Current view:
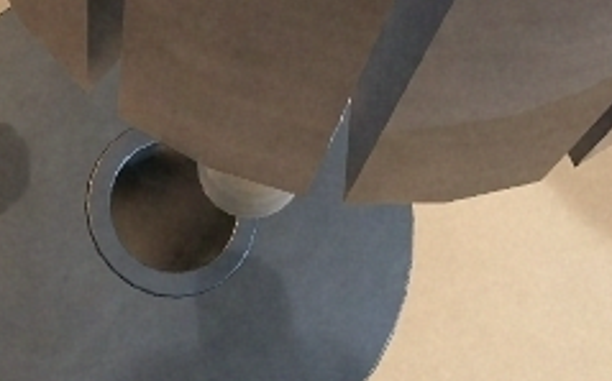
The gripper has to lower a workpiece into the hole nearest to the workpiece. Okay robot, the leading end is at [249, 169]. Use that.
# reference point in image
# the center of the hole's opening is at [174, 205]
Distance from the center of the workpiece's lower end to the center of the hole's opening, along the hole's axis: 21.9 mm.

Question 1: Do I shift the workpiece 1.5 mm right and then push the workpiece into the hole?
No. That move goes the wrong way. Tilt the workpiece's tail end 12.6° right and 2.1° down in the image, pivoting on its leading end. Move the workpiece 1.5 mm left. Then push it straight in.
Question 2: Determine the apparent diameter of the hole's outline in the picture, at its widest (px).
131 px
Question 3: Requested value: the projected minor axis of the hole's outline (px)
123 px
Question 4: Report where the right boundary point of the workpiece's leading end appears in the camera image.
[301, 169]
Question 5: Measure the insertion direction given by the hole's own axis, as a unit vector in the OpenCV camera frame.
[-0.32, 0.37, 0.87]
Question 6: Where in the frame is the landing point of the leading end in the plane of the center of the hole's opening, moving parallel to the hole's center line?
[187, 212]
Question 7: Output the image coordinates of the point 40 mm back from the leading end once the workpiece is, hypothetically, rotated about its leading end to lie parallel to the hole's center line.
[408, 56]
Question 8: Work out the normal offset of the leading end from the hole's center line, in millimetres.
1.6 mm
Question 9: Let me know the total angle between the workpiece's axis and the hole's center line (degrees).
12.8°
